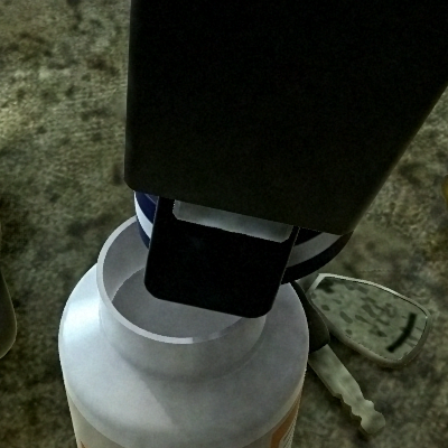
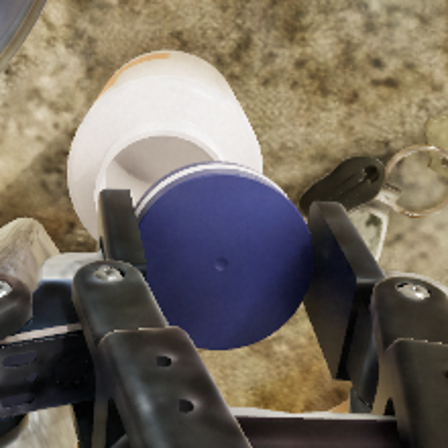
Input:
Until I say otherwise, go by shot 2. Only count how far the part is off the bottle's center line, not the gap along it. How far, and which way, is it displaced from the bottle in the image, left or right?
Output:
10.4 mm right
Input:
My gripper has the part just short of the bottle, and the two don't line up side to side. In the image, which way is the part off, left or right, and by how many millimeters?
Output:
Right, 10.4 mm
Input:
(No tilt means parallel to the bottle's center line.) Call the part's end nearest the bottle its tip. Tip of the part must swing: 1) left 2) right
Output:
2
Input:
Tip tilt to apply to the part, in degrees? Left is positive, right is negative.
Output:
-6°
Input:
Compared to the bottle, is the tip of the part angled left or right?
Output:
Left.
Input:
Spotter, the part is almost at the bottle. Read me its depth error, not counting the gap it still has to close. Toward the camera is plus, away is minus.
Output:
-11.2 mm
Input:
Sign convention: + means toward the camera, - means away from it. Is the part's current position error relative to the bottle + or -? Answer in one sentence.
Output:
The error is -.
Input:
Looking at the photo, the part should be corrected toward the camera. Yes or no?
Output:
Yes
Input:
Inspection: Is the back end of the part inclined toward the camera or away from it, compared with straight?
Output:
The back end is inclined 4° toward the camera.
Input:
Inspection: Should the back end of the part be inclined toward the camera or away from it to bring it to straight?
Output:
The back end should be inclined 4° away from the camera.
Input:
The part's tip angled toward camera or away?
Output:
away
